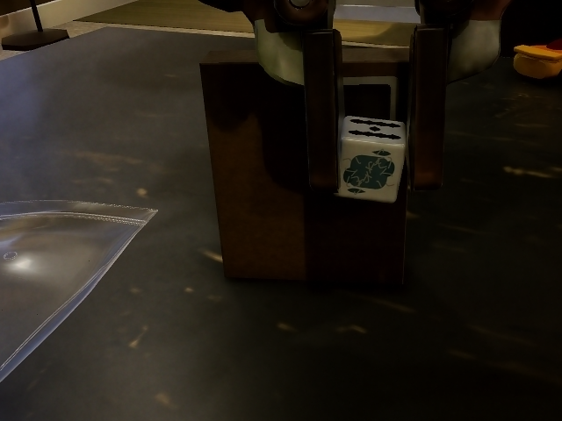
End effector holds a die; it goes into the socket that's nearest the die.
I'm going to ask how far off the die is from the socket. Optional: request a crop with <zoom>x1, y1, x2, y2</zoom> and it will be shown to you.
<zoom>300, 60, 460, 220</zoom>
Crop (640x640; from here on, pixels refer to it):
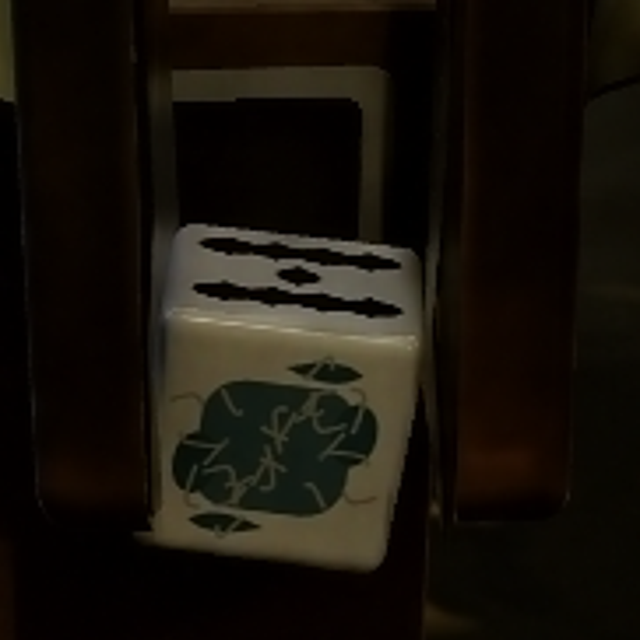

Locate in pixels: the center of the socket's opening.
[225, 229]

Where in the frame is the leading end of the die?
[280, 345]

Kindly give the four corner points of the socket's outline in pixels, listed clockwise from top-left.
[91, 98], [364, 97], [355, 354], [96, 352]

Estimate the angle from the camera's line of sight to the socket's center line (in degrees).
21.0°

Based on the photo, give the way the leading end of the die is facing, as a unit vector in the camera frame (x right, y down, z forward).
[0.14, -0.48, 0.86]

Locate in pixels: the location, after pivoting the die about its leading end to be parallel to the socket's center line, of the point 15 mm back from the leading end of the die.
[274, 446]

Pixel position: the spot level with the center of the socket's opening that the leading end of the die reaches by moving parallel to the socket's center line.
[283, 287]

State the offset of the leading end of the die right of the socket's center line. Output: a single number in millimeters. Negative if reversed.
+4

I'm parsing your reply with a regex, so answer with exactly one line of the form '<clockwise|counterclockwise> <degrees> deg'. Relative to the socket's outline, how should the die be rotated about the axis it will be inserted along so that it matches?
counterclockwise 8.3 deg

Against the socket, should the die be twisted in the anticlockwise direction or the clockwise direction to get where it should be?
anticlockwise

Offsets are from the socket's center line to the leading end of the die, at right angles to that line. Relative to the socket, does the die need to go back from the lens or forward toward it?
Forward toward the lens, 4 mm.

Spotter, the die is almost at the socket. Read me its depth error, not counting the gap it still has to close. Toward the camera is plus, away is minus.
-4 mm

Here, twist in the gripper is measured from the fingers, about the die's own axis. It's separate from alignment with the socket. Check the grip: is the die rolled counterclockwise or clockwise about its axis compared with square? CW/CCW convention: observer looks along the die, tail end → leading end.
clockwise
